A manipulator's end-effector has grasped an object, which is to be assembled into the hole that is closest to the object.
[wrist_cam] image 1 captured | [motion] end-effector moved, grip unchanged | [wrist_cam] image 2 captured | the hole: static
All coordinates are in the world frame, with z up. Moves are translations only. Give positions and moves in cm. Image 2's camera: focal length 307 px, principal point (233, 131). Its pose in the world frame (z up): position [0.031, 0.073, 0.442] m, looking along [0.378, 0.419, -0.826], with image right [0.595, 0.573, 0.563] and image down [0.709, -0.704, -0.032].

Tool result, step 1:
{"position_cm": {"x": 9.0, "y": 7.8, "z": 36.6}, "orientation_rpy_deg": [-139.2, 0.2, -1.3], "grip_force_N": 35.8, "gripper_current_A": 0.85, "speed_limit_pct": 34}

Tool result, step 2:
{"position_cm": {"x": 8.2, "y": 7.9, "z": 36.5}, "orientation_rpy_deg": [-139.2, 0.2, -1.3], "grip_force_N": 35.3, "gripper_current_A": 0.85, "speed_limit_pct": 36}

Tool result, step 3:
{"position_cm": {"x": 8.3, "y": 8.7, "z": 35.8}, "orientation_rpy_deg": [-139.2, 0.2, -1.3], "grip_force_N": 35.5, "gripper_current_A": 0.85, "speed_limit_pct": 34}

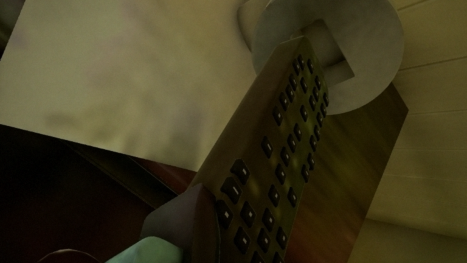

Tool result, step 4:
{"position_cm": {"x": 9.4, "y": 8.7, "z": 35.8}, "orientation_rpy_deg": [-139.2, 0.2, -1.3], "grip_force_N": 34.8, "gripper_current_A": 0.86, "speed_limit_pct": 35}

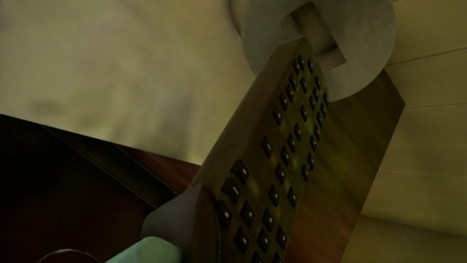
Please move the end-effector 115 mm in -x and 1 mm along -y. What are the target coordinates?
{"x": -2.1, "y": 8.6, "z": 35.8}
